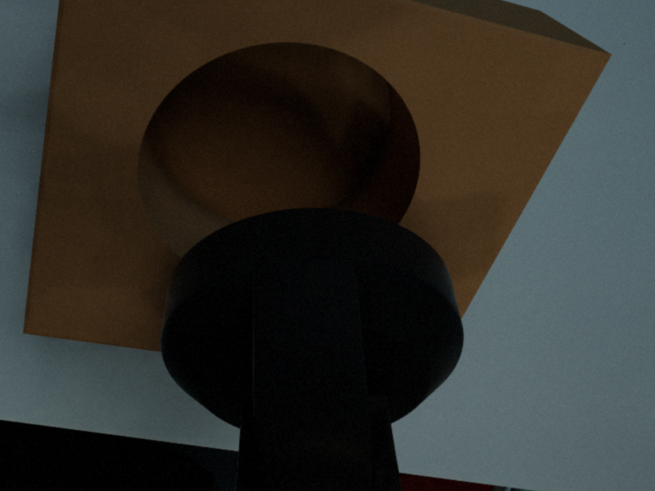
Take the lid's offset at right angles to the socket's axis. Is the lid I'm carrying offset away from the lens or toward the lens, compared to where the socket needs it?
It's offset away from the lens.
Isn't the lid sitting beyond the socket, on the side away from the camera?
Yes
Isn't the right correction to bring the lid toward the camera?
Yes
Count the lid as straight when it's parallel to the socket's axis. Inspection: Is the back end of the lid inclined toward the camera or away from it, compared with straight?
The back end is inclined 11° away from the camera.
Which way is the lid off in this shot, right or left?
It's off to the right.
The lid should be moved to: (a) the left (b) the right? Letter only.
a
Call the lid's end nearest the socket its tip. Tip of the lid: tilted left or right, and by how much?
Right by 6°
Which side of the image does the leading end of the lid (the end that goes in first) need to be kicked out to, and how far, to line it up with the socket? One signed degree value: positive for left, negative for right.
6°
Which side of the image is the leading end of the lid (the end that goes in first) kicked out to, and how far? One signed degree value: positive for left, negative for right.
-6°
